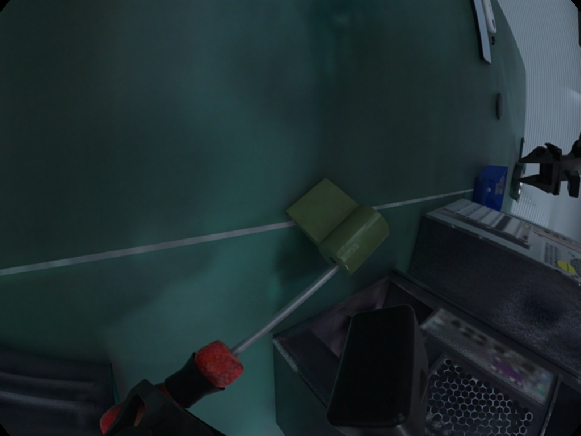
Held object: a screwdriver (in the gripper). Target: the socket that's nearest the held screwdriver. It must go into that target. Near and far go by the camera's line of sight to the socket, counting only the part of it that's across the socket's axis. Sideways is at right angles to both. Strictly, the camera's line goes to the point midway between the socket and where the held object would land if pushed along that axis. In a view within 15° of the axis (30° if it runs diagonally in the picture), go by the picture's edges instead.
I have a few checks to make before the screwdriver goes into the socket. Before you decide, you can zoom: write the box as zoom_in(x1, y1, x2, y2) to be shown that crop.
zoom_in(270, 230, 370, 330)
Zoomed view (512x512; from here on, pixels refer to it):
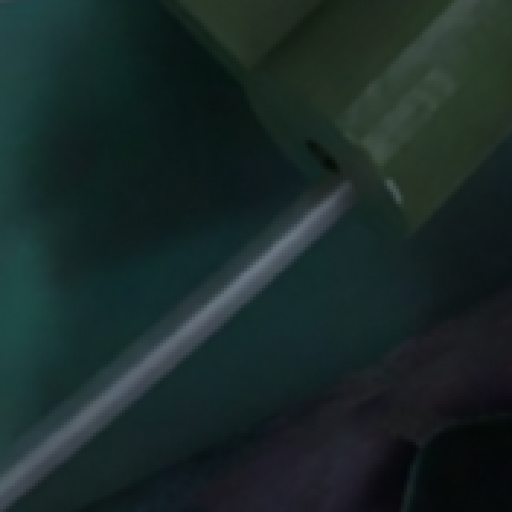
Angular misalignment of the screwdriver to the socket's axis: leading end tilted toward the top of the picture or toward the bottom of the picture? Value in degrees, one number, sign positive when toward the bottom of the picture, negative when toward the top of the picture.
+1.4
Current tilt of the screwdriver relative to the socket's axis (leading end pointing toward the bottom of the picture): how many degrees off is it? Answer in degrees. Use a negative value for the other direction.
+1.4
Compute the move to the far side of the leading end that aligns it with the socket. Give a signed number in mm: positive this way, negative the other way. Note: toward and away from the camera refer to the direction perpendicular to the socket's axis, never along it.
+1.6
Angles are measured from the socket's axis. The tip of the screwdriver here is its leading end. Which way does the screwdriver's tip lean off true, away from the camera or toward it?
Away
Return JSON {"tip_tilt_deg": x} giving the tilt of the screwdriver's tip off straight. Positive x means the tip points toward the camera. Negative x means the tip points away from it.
{"tip_tilt_deg": -10.9}
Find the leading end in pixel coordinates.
(344,184)
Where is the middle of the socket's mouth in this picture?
(323,157)
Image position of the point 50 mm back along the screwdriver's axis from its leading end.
(55,439)
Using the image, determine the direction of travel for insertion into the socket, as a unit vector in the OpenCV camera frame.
[0.74, -0.63, 0.23]
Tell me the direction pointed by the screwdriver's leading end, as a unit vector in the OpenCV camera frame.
[0.74, -0.54, 0.40]
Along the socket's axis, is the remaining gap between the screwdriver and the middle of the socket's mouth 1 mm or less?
yes
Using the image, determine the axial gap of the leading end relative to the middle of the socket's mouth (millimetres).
1.0 mm
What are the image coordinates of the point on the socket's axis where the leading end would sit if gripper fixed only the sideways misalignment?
(318,162)
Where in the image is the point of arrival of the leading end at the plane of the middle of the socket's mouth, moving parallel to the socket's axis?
(349,179)
